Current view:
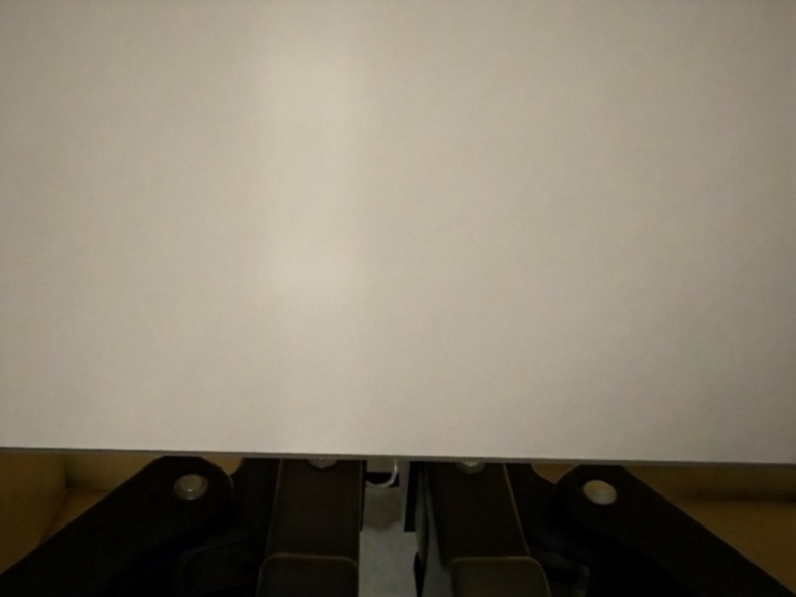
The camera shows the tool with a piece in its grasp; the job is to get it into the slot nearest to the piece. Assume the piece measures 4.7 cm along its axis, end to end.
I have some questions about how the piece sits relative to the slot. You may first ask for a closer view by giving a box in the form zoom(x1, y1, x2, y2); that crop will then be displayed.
zoom(310, 420, 430, 540)
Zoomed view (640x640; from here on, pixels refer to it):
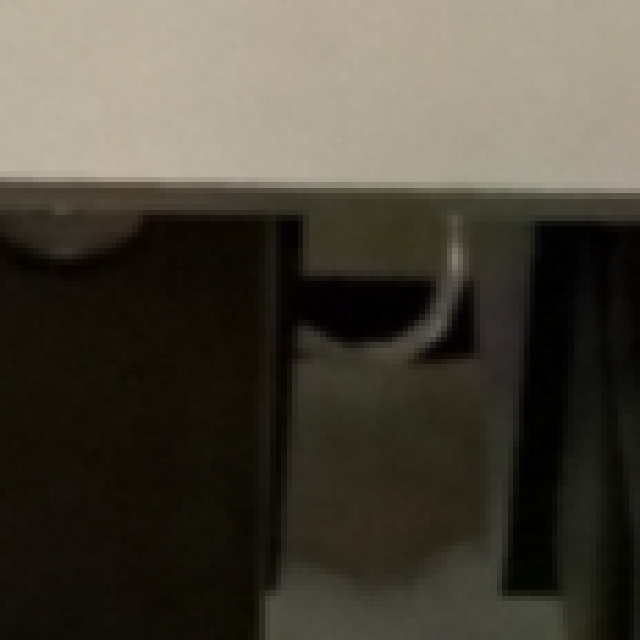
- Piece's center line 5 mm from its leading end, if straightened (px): x=345, y=258
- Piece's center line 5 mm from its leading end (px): x=345, y=249
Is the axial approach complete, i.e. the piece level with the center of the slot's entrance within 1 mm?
Yes
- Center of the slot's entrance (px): x=338, y=318
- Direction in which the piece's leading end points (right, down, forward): [-0.07, 0.97, 0.24]
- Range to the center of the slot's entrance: 18.6 cm
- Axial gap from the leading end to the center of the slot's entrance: 0.5 mm
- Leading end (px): x=337, y=368
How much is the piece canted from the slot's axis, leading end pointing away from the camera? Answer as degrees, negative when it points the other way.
-8
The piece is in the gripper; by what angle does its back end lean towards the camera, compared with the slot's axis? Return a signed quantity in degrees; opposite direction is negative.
-8
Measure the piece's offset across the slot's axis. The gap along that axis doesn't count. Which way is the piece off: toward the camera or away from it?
Toward the camera, 4.2 mm.
